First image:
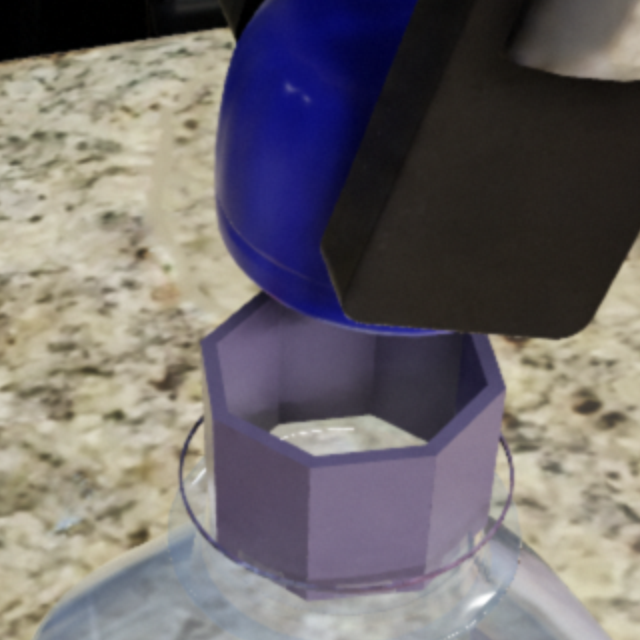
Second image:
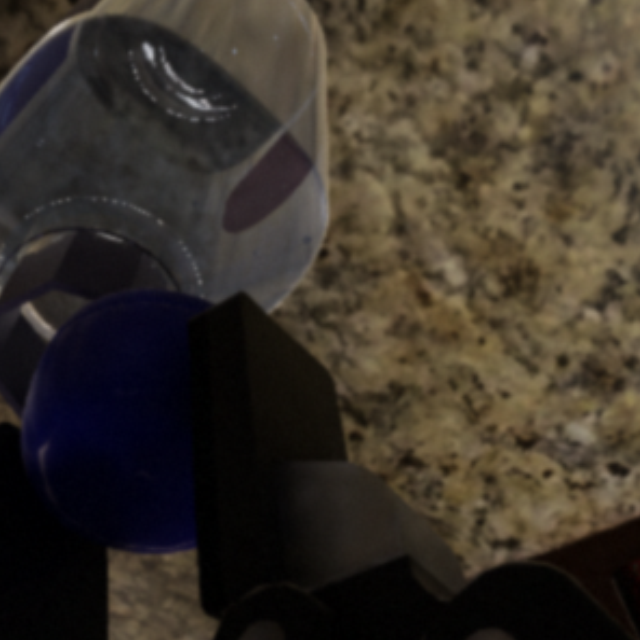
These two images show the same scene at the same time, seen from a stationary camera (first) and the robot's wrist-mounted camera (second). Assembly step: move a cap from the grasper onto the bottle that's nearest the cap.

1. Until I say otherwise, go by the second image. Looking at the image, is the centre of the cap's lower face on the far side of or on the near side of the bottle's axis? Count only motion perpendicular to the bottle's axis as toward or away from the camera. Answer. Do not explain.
near side

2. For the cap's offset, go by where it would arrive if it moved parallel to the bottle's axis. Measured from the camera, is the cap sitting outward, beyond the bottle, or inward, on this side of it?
Inward

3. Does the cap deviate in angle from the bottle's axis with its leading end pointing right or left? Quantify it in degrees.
left, 2°

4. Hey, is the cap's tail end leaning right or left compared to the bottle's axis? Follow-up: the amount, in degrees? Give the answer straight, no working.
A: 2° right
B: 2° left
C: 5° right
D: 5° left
A

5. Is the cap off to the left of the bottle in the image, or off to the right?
It's off to the right.

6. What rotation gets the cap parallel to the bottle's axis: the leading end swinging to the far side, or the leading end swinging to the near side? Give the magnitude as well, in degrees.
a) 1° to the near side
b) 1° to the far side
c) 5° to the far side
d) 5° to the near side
c

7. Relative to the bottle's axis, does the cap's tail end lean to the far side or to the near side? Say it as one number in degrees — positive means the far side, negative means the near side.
+5
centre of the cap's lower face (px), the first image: (388, 228)
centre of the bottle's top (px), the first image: (347, 363)
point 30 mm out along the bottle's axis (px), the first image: (361, 54)
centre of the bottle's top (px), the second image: (71, 363)
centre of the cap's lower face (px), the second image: (161, 379)
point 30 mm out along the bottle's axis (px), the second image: (13, 502)
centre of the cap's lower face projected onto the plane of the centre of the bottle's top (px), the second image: (166, 361)
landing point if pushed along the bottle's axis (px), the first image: (386, 269)
